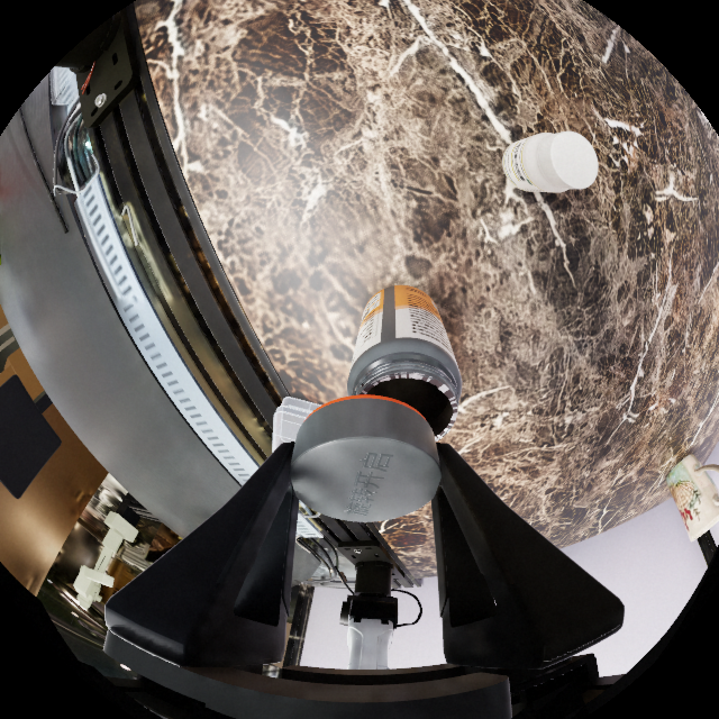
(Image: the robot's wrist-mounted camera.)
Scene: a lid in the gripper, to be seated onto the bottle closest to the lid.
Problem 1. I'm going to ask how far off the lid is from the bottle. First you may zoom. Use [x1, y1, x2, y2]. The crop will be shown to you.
[260, 280, 540, 560]
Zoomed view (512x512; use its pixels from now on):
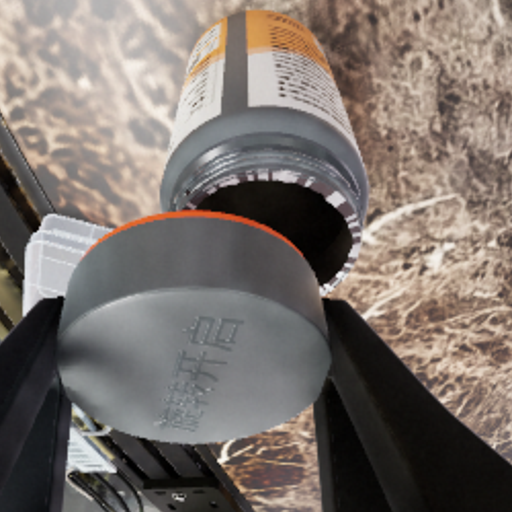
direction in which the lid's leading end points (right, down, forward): [0.02, -0.52, 0.85]
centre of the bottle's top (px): [266, 249]
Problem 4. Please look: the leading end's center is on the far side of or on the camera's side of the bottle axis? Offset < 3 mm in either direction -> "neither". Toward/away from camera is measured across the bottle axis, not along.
neither
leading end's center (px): [193, 305]
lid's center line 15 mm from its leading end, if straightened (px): [186, 364]
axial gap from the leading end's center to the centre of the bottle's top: 17.1 mm
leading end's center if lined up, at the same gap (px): [268, 306]
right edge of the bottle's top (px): [361, 250]
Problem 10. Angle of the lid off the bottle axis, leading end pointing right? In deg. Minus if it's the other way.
-5
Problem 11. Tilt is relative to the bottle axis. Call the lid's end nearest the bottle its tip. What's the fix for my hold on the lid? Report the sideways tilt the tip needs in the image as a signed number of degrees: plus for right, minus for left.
5°
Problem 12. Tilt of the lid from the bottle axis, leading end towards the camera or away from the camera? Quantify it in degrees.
0°
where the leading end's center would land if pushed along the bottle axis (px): [199, 248]
